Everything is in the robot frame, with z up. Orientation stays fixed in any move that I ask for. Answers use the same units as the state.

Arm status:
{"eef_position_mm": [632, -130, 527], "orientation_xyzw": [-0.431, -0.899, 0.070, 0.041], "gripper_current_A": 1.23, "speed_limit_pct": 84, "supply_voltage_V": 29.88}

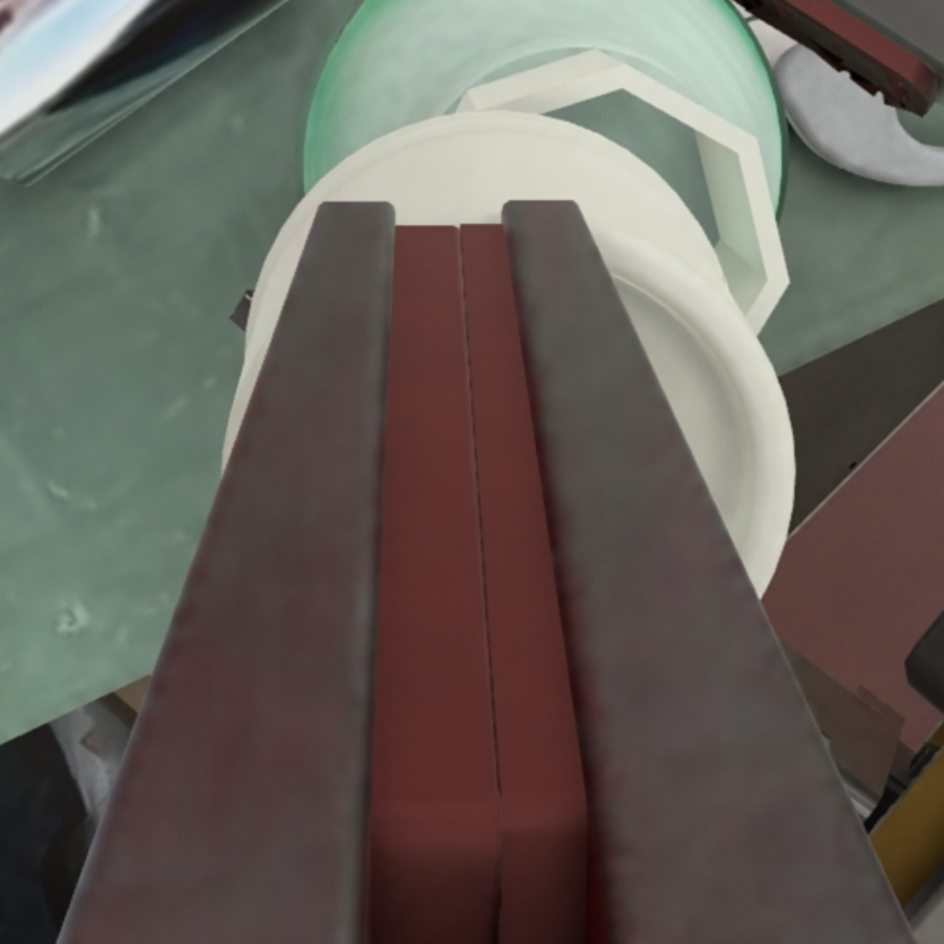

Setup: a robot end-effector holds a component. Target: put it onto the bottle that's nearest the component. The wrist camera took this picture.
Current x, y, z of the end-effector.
[632, -130, 527]
